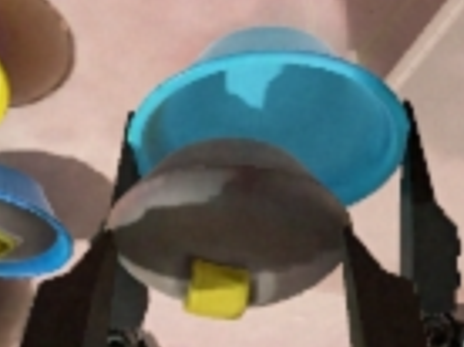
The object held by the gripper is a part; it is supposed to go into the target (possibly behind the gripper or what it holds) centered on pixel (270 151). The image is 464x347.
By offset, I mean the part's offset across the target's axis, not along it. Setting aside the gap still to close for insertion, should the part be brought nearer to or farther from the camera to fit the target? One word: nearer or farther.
nearer
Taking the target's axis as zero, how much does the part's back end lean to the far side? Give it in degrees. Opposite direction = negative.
-1
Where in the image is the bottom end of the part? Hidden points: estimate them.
(231, 182)
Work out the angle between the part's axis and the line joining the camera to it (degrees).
54°
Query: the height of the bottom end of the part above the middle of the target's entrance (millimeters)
7 mm
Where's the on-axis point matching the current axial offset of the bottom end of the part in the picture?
(271, 172)
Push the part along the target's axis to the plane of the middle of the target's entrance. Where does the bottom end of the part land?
(231, 160)
